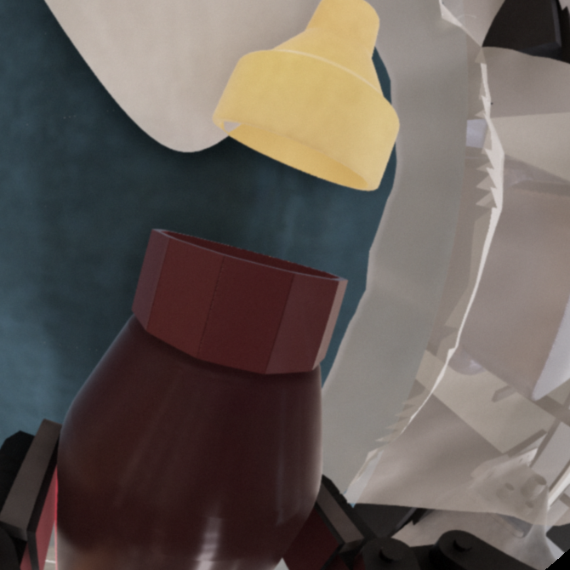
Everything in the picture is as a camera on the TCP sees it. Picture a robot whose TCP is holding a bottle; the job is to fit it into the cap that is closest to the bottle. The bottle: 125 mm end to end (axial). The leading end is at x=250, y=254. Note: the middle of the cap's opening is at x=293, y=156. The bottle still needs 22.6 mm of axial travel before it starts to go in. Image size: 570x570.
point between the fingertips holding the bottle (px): x=172, y=478
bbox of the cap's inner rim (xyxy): [219, 121, 368, 188]
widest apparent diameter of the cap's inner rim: 161 px
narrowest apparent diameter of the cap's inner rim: 24 px
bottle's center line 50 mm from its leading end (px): x=188, y=465
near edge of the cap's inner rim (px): x=299, y=142
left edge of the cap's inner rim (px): x=220, y=126
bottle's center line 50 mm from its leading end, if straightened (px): x=162, y=438
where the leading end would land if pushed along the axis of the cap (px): x=298, y=143
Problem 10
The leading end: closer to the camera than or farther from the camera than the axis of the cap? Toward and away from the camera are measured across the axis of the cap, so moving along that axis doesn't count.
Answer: closer
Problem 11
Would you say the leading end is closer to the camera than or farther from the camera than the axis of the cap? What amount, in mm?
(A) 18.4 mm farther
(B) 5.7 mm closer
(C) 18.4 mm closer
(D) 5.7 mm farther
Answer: C
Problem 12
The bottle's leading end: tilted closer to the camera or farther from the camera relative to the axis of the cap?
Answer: farther
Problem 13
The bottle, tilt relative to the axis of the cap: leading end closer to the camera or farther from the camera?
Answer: farther
